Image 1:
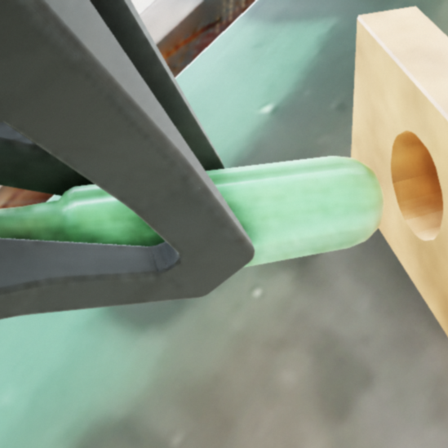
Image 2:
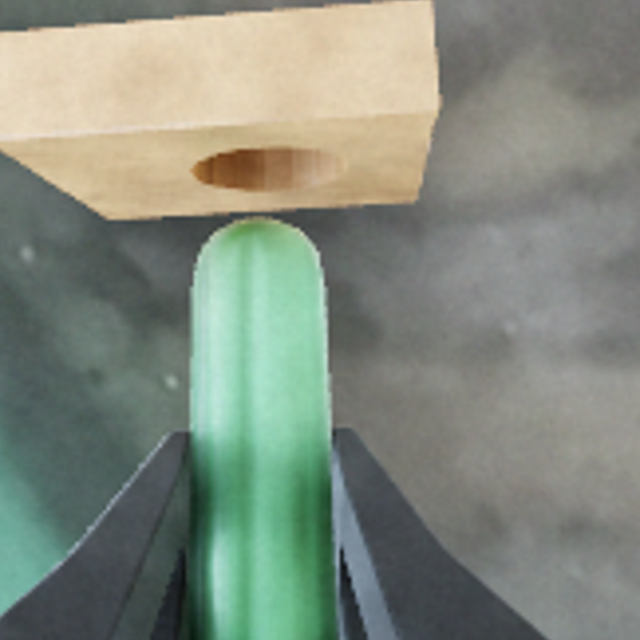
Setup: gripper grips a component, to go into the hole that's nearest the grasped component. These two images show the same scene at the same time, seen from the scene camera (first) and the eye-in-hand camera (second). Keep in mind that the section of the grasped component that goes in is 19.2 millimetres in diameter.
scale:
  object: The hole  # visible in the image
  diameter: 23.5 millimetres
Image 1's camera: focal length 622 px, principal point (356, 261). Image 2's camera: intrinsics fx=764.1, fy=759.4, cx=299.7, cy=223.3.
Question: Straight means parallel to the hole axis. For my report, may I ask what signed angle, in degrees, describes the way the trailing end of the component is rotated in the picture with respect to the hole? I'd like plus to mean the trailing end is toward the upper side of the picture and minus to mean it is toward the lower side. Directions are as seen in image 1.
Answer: +5°

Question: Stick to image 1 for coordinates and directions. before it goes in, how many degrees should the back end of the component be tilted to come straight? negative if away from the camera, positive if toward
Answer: -5°

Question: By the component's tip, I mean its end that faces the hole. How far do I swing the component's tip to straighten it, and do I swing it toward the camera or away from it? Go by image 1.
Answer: 5°, toward the camera

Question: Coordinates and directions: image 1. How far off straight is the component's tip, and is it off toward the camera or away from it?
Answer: 5°, away from the camera

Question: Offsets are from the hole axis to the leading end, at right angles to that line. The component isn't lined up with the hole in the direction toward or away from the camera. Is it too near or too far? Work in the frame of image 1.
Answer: Too far
